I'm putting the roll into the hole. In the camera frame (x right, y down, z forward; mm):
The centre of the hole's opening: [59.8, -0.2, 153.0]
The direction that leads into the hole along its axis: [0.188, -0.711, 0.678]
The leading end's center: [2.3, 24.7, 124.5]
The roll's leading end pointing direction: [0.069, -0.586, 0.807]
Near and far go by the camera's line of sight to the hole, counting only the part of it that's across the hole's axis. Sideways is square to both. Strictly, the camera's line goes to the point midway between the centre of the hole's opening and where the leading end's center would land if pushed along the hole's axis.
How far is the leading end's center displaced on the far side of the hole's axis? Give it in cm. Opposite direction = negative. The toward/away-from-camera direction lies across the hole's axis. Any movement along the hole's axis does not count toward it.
-1.0

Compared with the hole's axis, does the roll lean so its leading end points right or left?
Left

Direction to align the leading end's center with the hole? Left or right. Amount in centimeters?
Right, 4.9 cm

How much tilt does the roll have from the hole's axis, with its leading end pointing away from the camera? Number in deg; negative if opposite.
+9
